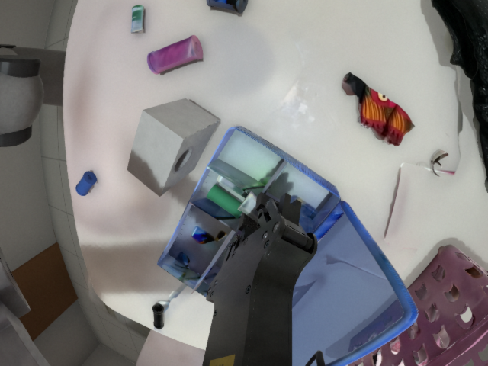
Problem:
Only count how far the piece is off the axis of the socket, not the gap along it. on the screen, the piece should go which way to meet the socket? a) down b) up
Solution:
a
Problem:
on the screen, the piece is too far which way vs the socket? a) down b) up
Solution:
b
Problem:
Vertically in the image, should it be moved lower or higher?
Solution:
Lower
